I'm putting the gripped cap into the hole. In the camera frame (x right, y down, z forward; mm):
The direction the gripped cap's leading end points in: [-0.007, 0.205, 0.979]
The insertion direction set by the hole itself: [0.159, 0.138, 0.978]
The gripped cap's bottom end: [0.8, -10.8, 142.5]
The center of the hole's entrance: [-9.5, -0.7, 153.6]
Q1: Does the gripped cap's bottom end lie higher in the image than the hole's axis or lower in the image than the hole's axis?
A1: Higher
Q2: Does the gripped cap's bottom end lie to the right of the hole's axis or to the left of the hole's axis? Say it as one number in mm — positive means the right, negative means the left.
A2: +12
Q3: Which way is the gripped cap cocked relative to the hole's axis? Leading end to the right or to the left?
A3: Left
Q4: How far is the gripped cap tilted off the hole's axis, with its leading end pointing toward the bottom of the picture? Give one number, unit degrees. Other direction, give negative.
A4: +4
